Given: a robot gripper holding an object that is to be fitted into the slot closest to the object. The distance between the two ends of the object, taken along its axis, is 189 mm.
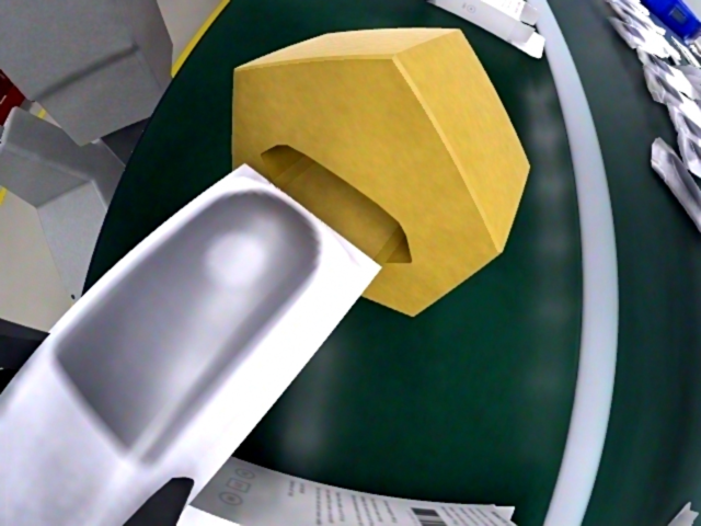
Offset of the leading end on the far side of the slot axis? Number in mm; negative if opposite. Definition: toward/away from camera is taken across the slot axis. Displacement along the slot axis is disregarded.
5.8
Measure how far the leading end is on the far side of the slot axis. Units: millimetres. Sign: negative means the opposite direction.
5.8
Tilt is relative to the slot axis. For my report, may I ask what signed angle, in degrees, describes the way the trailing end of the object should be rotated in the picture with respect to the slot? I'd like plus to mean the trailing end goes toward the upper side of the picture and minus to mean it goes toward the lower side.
-2°
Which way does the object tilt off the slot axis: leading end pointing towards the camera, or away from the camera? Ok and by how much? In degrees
away, 1 degree
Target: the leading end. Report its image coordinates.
[308, 211]
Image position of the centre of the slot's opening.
[332, 204]
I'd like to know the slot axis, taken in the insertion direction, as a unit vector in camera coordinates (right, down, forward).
[0.54, -0.67, 0.51]
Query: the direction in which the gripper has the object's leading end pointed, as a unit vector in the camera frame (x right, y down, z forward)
[0.55, -0.64, 0.54]
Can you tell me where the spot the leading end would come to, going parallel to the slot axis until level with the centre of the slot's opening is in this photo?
[316, 204]
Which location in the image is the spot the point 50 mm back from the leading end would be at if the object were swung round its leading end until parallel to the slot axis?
[184, 339]
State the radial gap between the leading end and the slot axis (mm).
6.7 mm
